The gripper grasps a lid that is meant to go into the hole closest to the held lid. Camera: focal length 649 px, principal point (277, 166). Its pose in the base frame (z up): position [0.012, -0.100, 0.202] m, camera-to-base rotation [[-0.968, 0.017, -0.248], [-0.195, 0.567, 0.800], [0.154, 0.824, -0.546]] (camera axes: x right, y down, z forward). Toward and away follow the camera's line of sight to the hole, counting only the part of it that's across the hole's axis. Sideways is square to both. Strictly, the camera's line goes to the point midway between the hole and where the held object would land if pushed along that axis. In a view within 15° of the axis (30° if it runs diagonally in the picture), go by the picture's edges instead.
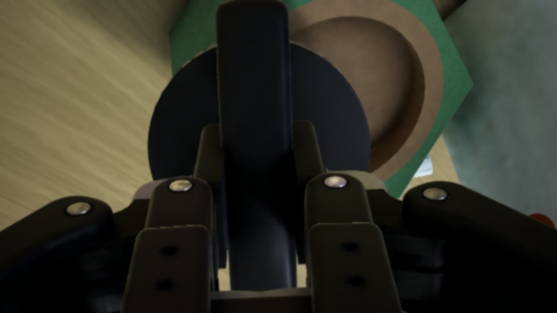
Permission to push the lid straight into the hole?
Not yet. Tilt the lid's rear end 3° right and 21° away from the camera, pivoting on its leading end. Move the lid 28.0 mm right and 16.5 mm away from the camera. Then slide it straight in.
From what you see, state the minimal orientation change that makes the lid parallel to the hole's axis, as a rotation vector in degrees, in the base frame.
[-16, -13, -6]
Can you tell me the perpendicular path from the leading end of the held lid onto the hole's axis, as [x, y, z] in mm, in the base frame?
[-32.4, -1.6, -2.0]
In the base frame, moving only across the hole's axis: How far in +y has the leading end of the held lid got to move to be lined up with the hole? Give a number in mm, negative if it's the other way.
-1.6
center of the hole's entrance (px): (336, 108)
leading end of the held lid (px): (259, 136)
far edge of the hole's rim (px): (370, 173)
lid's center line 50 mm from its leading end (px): (259, 180)
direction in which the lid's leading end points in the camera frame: [-0.03, -0.28, 0.96]
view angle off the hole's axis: 34°
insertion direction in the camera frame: [-0.25, -0.53, 0.81]
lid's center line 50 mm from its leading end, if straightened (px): (301, 226)
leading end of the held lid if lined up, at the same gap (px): (350, 128)
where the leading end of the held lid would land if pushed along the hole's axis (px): (249, 115)
